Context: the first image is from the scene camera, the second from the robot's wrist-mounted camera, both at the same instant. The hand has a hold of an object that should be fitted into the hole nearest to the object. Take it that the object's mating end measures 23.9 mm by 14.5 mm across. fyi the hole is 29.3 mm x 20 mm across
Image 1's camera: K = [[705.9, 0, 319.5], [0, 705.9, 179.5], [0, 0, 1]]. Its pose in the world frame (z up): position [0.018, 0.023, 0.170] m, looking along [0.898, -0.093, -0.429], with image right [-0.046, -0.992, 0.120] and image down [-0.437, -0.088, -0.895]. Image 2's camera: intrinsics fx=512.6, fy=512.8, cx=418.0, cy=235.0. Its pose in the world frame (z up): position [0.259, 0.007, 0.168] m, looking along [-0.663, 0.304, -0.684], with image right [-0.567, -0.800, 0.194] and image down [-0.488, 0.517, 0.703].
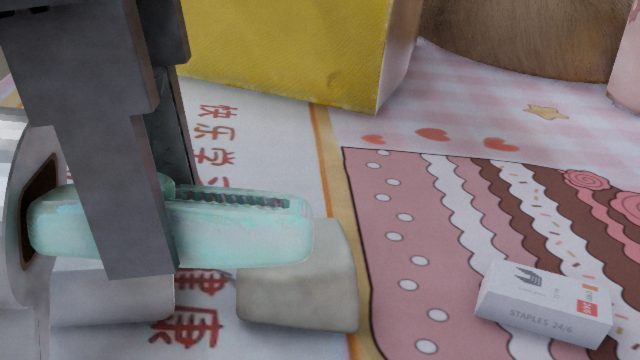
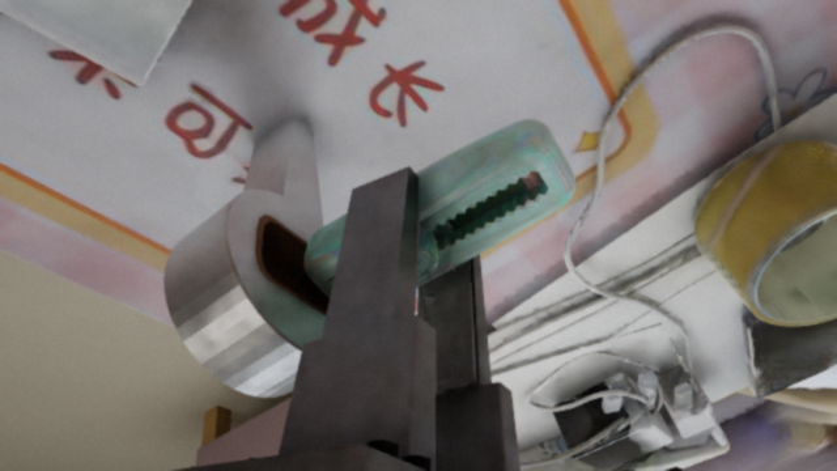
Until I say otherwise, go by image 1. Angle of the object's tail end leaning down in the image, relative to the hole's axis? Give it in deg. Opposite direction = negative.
-2
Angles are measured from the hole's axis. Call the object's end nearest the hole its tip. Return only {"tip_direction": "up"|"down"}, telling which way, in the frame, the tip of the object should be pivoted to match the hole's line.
{"tip_direction": "up"}
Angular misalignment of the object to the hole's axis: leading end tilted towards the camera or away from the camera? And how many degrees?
Away, 4°
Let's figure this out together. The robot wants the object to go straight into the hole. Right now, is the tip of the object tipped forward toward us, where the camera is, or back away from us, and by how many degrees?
Back away from us, 4 degrees.
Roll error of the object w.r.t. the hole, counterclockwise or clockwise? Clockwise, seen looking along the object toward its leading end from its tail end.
Clockwise
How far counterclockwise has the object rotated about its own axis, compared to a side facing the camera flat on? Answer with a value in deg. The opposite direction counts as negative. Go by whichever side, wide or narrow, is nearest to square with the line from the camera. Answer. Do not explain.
18
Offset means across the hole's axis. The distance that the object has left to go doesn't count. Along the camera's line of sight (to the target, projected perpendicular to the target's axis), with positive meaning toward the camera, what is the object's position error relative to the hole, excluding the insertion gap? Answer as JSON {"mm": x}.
{"mm": 5.7}
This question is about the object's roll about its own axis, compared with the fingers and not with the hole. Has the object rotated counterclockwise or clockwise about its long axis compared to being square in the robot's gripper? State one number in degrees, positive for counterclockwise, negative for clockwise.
-12
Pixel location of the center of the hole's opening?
(40, 209)
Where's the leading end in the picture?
(36, 216)
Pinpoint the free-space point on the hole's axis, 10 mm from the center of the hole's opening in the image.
(79, 212)
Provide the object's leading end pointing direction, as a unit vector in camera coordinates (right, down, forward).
[-1.00, -0.05, -0.03]
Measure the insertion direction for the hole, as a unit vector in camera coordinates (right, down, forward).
[-0.99, -0.09, -0.09]
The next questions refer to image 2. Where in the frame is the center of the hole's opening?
(305, 270)
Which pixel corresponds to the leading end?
(323, 281)
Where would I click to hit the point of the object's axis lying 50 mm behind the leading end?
(486, 193)
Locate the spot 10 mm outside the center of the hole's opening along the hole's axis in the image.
(333, 250)
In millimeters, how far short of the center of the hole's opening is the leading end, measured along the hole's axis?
0.9 mm
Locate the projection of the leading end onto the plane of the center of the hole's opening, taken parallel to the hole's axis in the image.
(320, 282)
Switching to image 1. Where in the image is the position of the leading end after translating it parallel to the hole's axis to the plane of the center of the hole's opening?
(32, 216)
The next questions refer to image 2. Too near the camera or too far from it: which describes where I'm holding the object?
Too far from it.
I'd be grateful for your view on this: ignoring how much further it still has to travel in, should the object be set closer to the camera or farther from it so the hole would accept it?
closer
